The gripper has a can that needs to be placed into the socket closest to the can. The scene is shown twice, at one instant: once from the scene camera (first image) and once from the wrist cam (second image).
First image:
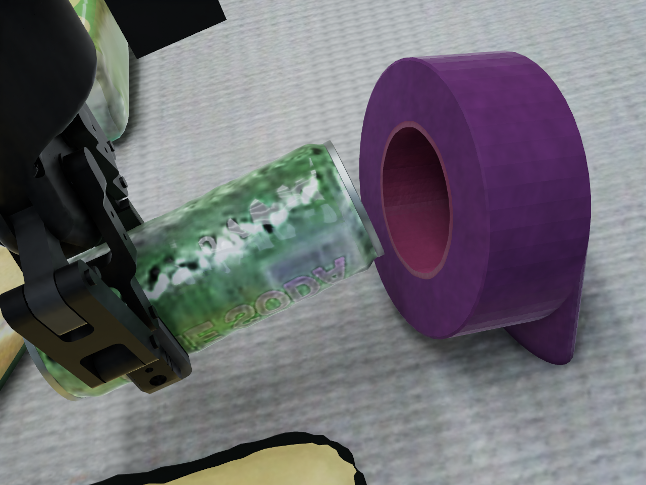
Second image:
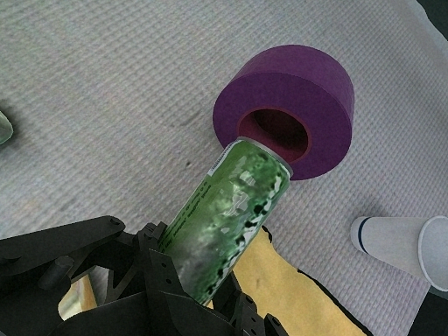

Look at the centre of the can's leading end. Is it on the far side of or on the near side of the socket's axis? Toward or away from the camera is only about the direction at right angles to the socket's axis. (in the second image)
near side

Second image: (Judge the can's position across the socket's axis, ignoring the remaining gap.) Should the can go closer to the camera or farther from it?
Farther

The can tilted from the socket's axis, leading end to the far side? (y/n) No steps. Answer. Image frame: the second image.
no

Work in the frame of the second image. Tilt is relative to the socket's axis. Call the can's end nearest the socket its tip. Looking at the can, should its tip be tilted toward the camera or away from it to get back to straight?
away

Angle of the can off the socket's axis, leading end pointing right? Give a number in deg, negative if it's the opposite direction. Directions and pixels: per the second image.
11.0

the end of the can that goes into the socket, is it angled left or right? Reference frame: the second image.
right

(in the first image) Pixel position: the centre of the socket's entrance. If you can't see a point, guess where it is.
[413, 200]

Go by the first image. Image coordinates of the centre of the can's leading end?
[357, 197]

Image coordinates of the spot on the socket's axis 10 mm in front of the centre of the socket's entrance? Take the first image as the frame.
[391, 203]

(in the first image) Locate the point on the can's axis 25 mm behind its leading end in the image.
[302, 223]

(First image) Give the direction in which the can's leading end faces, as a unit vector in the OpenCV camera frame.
[0.90, -0.43, -0.04]

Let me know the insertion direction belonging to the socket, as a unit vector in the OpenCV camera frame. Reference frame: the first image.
[0.93, -0.14, 0.33]

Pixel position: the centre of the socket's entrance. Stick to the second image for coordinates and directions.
[270, 139]

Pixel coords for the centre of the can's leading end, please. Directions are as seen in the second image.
[263, 156]

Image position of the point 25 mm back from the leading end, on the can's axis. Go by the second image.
[245, 182]

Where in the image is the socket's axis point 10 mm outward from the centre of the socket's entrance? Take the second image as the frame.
[267, 147]

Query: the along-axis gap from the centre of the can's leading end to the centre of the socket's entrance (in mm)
26

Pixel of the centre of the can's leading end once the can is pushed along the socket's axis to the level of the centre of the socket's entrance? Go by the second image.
[273, 135]

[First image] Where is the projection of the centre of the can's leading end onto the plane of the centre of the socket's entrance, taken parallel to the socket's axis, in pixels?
[414, 189]

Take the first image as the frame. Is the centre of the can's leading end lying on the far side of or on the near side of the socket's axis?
near side

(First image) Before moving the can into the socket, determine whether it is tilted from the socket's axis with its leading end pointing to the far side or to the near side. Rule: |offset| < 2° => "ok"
near side

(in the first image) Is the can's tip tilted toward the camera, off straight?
Yes.
